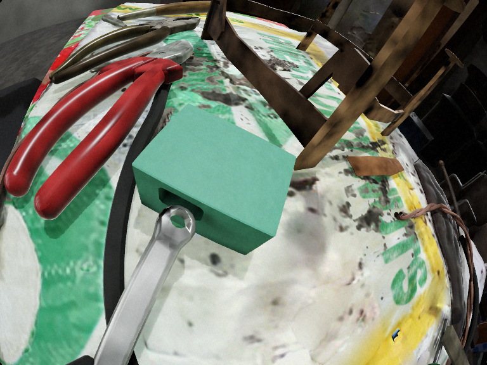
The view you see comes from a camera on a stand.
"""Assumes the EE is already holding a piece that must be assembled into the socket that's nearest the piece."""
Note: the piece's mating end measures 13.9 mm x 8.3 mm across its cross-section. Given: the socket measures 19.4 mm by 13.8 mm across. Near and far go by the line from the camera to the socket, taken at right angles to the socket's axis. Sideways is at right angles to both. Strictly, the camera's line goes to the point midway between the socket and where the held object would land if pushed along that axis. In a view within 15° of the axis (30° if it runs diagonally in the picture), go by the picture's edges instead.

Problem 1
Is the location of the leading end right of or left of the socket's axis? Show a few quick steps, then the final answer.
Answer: Leading end at (184, 210), socket at (180, 205)
Gap along the axis ≈ 2.6 mm
Pushed straight in, it lands at (187, 204)
Its miss has a component of 6.2 px right
Scale that way ≈ 2.64 px/mm
Offset = 6.2 / 2.64 = 2.3 mm
Answer: Right

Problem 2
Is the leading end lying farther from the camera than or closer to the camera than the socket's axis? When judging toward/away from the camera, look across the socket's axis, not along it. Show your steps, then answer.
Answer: Leading end at (184, 210), socket at (180, 205)
Gap along the axis ≈ 2.6 mm
Pushed straight in, it lands at (187, 204)
Its miss has a component of 4.6 px closer to the camera
Scale that way ≈ 1.03 px/mm
Offset = 4.6 / 1.03 = 4.5 mm
Answer: Closer

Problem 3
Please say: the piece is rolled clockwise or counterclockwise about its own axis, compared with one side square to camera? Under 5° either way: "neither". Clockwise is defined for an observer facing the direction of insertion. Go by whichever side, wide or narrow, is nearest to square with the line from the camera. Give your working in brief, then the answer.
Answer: Across its leading end, its midline runs from (174, 204) to (194, 216)
Square to the camera, that would run from (174, 204) to (194, 215)
So it's rolled about 2° clockwise
Answer: neither

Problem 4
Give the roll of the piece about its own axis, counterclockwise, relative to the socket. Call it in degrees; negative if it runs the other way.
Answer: -10

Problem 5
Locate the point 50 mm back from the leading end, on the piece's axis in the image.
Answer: (121, 335)

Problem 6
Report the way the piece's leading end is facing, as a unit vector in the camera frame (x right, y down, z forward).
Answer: [0.33, -0.75, 0.57]

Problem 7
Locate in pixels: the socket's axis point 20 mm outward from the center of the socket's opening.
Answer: (154, 249)

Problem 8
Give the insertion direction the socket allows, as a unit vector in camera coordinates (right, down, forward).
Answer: [0.33, -0.74, 0.59]

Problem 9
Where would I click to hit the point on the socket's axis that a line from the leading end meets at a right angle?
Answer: (176, 210)
